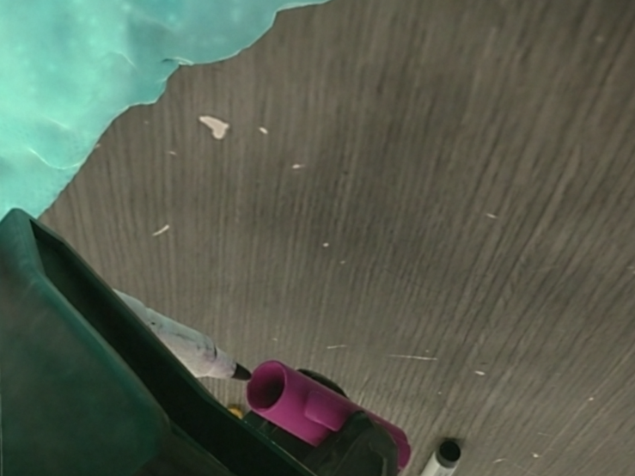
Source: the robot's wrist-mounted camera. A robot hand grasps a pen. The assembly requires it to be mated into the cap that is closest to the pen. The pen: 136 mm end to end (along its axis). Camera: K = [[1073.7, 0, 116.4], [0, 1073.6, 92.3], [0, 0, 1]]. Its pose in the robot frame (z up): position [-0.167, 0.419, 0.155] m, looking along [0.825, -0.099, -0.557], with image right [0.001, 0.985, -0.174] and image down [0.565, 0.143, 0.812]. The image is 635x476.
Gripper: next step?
Tilt the pen's tail end 5° toward the top of the picture and 8° further from the camera, pivoting on its leading end. Shift the pen 0.004 m nearer to the camera. Then guide it straight in.
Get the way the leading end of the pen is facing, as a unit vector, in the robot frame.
[0.74, 0.66, -0.13]
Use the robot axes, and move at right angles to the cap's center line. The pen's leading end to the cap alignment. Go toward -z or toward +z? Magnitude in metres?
+z, 0.002 m
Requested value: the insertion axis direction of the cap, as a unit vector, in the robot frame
[0.69, 0.73, 0.01]
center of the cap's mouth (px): (266, 385)
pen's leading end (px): (250, 377)
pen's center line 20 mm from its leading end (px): (186, 350)
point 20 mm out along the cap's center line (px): (196, 346)
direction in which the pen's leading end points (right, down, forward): [0.67, 0.41, 0.62]
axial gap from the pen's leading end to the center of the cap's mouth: 0.001 m
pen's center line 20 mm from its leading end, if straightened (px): (180, 337)
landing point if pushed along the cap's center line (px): (254, 380)
